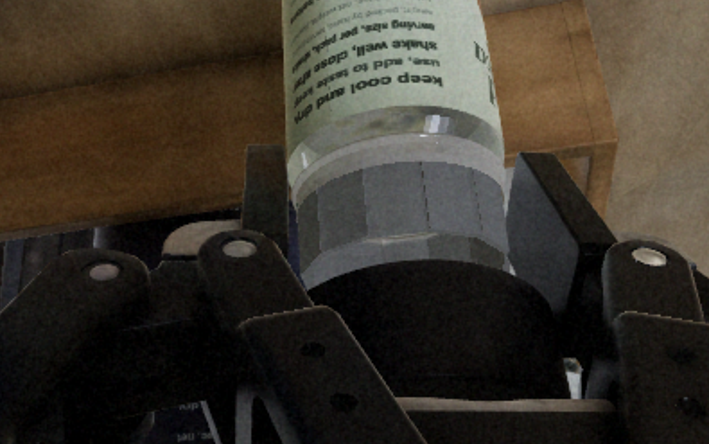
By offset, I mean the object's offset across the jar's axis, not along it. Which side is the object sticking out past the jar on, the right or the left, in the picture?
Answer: left

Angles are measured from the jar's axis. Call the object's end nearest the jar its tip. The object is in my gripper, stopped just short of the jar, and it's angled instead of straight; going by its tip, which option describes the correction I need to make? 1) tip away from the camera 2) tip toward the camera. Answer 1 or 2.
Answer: 2

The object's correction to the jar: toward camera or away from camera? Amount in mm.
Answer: Away from camera, 20.3 mm.

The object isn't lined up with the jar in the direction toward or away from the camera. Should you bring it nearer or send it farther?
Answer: Farther

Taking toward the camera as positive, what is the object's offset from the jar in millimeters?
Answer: 20.3 mm
